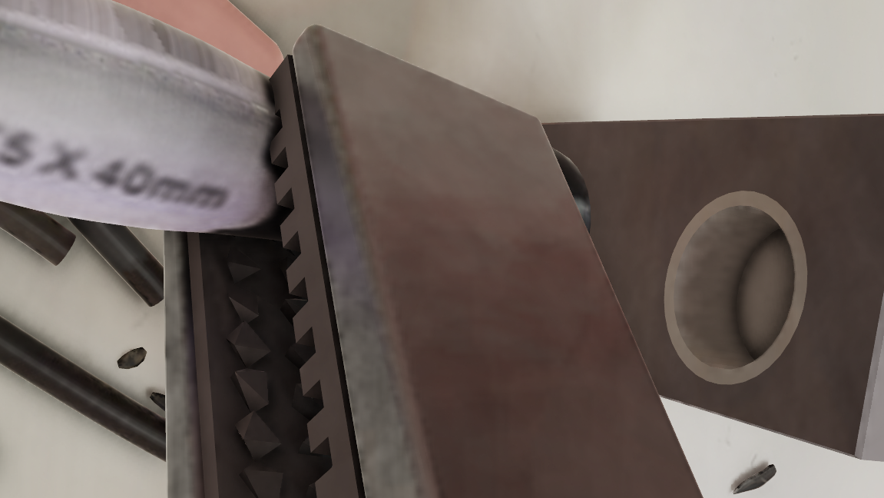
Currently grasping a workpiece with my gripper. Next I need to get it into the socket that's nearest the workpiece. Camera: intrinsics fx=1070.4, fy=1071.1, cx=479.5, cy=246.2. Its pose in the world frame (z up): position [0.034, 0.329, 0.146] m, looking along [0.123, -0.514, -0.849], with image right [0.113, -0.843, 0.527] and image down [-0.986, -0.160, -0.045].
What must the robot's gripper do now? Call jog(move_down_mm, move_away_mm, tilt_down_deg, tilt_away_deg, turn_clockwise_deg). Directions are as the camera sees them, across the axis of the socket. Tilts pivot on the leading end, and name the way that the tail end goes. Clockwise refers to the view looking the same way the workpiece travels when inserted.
jog(0.8, 4.2, 3, 8, 0)
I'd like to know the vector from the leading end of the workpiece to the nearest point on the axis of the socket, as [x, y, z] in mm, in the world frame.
[-0.1, 0.0, -4.3]
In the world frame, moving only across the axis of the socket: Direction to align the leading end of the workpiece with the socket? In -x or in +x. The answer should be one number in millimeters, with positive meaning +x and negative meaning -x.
-0.1
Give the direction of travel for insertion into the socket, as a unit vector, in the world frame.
[0.00, -1.00, 0.00]
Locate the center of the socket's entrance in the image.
[730, 286]
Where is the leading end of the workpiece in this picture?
[533, 240]
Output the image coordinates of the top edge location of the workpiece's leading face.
[555, 151]
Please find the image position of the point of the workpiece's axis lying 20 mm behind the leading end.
[367, 192]
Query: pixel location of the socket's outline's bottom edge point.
[714, 367]
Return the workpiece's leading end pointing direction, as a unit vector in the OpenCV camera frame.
[0.75, 0.20, 0.62]
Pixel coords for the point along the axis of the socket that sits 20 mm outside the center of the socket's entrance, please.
[595, 260]
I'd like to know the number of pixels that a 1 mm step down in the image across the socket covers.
8.5
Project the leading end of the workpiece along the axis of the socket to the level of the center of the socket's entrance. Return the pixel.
[757, 284]
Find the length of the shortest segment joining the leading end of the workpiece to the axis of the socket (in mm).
4.3 mm
